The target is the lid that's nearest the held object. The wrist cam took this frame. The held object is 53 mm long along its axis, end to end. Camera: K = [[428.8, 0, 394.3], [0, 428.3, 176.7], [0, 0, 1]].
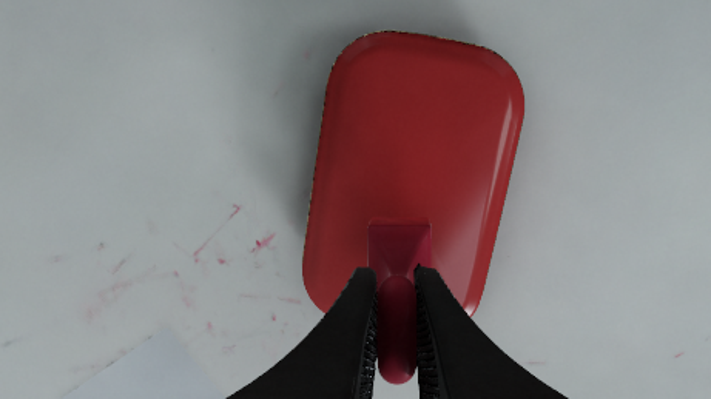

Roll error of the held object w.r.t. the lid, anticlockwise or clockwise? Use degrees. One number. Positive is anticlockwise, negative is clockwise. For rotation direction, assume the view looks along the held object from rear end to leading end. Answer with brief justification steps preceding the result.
Across its leading end, its midline runs from (371, 270) to (429, 271)
Matched to the lid, that would run from (371, 265) to (428, 276)
So it's rolled about 10° anticlockwise
Final answer: 10
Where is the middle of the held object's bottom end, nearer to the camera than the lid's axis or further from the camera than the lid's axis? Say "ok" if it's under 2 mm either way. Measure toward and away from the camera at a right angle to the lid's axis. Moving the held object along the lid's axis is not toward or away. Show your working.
Leading end at (400, 270), lid at (405, 197)
Gap along the axis ≈ 28.0 mm
Pushed straight on, it lands at (403, 244)
Its miss has a component of 46.9 px further from the camera
Scale that way ≈ 2.24 px/mm
Offset = 46.9 / 2.24 = 20.9 mm
Final answer: further
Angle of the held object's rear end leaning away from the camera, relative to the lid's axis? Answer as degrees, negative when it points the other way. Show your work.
Leading end at (400, 270)
50 mm back along its center line: (396, 334)
If it were straight, that would be at (391, 350)
The difference has a component of 16.5 px nearer to the camera
At about 3.55 px/mm, that's 16.5 / 3.55 = 4.6 mm
Its rear end leans asin(4.6 / 50) = 5° that way, so its leading end points further from the camera
Final answer: -5
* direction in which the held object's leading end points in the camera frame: [0.03, -0.10, 0.99]
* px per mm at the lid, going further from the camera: 2.3
